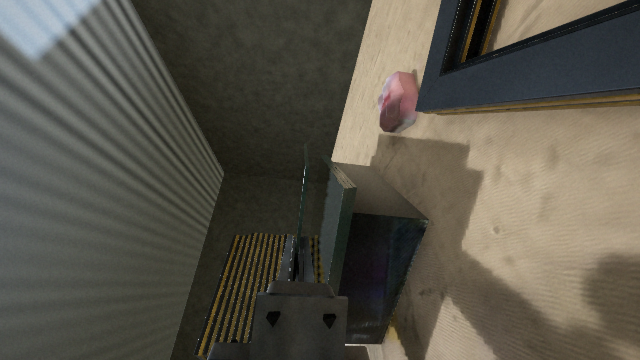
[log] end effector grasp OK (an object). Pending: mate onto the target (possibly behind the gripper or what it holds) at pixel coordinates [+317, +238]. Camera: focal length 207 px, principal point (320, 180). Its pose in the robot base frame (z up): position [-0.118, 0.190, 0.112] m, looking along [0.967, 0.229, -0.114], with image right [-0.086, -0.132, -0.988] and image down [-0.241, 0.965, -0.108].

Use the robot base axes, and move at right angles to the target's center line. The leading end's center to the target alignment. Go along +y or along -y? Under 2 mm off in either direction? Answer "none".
+y

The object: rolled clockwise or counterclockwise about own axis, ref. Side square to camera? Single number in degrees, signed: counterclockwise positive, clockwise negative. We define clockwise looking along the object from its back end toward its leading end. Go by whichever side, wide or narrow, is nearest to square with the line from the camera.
-27

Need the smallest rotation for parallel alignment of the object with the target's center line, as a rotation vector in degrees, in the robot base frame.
[0, 0, 0]

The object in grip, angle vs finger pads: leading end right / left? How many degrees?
Hard to tell from this view: somewhere between 41° right and 129° right. A closer look or another angle would help.

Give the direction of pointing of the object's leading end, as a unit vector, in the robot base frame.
[-0.01, 0.00, -1.00]
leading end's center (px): (299, 221)
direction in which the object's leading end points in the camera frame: [0.99, 0.11, 0.11]
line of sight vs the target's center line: 83°
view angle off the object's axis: 88°
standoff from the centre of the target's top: 2.05 cm
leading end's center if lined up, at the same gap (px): (297, 237)
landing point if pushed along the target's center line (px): (317, 222)
